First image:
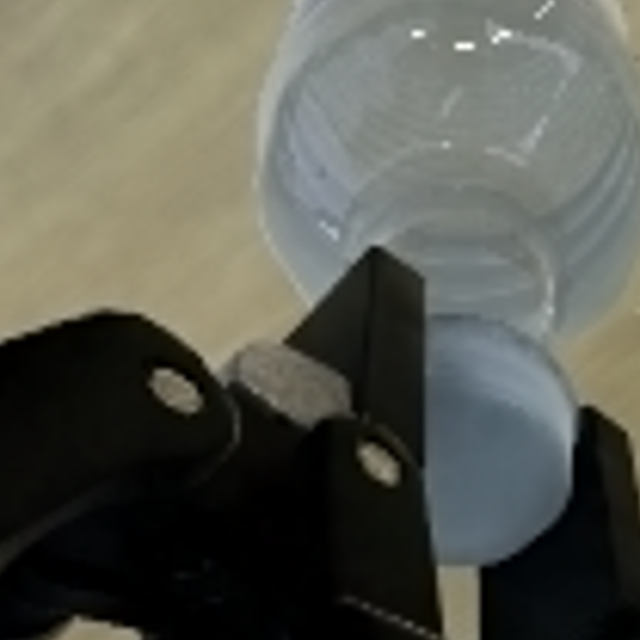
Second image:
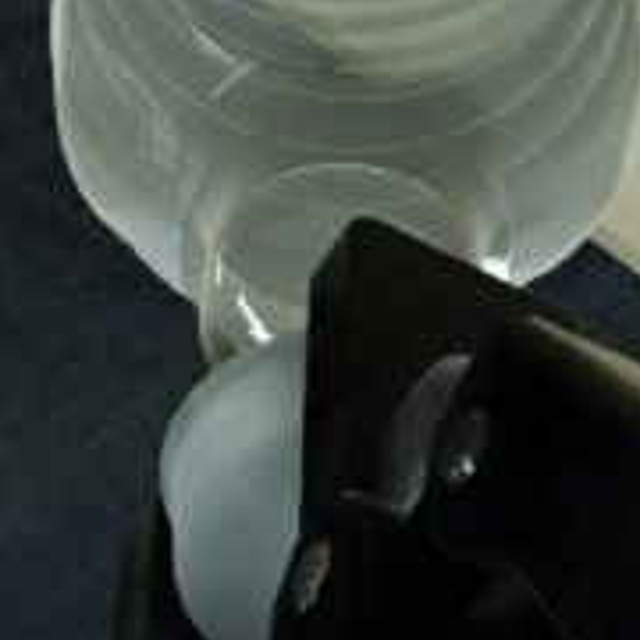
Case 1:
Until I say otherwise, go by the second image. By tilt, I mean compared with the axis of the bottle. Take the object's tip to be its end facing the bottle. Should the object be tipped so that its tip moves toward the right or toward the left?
Its tip should move toward the right.
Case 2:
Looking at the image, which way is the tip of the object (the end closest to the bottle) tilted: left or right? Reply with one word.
left
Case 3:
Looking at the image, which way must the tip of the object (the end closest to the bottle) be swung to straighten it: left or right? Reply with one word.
right
